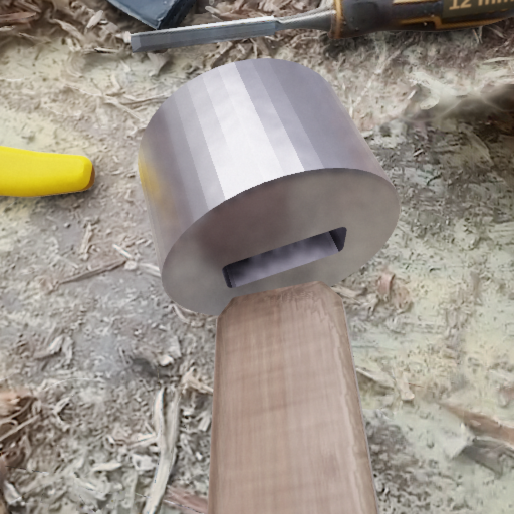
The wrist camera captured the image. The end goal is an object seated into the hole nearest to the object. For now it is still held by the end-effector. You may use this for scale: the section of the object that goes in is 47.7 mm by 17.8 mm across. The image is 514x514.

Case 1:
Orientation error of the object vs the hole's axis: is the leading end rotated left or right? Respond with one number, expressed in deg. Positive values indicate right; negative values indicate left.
14
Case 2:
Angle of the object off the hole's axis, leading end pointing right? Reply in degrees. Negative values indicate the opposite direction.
14
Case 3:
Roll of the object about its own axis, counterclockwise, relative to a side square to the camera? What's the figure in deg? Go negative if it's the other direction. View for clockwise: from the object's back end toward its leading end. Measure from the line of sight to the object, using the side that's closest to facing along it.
15
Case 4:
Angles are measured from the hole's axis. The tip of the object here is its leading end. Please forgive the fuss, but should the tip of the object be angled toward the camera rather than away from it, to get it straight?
Yes
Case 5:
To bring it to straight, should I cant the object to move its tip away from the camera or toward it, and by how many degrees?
Tip toward the camera, 10°
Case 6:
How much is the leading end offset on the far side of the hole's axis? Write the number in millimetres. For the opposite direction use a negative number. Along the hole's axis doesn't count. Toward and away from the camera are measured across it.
6.4
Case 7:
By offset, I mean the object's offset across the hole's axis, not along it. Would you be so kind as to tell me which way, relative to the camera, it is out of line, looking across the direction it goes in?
Away from the camera
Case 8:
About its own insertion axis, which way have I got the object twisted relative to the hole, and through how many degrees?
Counterclockwise, through 11 degrees.
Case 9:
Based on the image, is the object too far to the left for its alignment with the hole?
Yes
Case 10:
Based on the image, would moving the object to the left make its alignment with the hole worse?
Yes
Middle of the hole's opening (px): (285, 258)
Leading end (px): (279, 298)
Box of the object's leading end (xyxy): [225, 278, 333, 316]
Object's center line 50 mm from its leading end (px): (287, 436)
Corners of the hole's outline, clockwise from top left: (219, 267), (347, 224), (343, 251), (228, 289)
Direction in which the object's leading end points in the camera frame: [-0.02, -0.79, 0.61]
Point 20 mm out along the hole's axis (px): (303, 304)
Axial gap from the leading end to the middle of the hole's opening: 11.8 mm
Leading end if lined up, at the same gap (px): (295, 285)
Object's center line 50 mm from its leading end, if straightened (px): (328, 432)
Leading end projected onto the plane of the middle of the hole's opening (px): (269, 272)
